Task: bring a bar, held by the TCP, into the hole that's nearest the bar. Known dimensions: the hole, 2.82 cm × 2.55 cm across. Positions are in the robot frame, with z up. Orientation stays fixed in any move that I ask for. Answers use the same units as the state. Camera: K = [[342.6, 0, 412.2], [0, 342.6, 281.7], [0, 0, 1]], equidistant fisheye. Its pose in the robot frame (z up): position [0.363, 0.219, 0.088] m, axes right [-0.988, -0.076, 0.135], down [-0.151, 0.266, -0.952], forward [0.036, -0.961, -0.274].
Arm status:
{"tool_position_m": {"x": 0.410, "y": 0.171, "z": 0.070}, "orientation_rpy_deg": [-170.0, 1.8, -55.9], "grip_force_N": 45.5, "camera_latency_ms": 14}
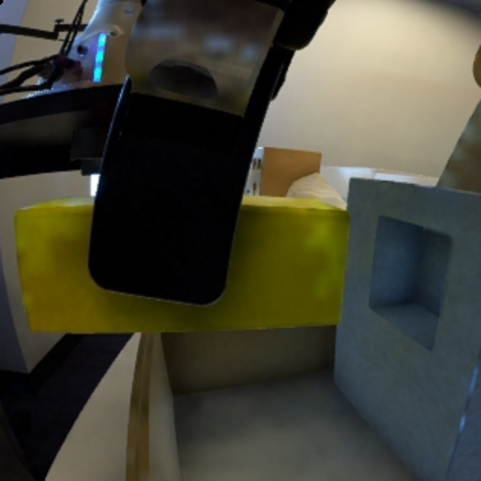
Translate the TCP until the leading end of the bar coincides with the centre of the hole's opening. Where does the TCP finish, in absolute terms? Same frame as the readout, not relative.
{"x": 0.395, "y": 0.160, "z": 0.065}

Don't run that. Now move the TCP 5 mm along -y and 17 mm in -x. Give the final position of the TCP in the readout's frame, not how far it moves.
{"x": 0.393, "y": 0.166, "z": 0.070}
